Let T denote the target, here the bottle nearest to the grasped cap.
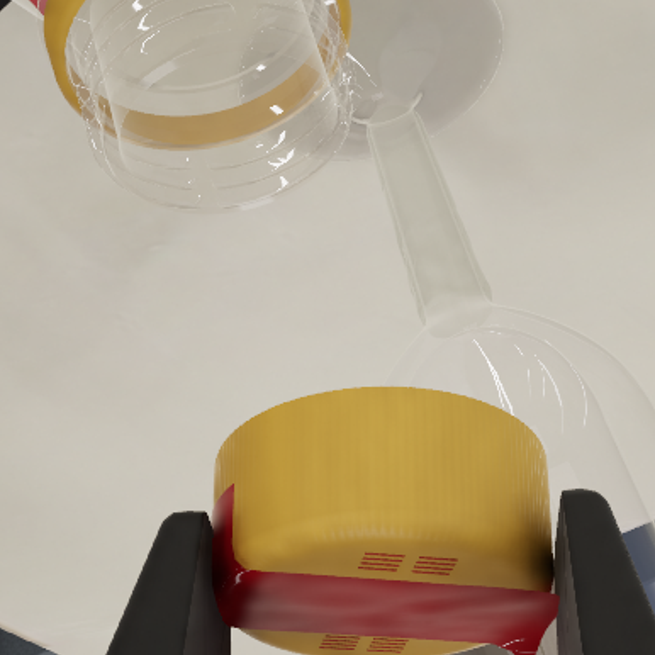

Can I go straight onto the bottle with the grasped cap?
Not yet. Swing the grasped cap's rear end 14 degrees right and 3 degrees away from the camera, pivoting on its leading end. Shift the grasped cap 4.8 mm left and 4.5 mm towards the camera. Then slide it straight on.
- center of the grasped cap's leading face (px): (381, 473)
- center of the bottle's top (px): (231, 135)
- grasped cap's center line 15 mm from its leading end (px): (384, 629)
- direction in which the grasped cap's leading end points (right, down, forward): [-0.04, -0.87, 0.49]
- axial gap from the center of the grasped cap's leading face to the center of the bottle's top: 37.9 mm
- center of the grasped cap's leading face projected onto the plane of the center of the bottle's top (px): (286, 151)
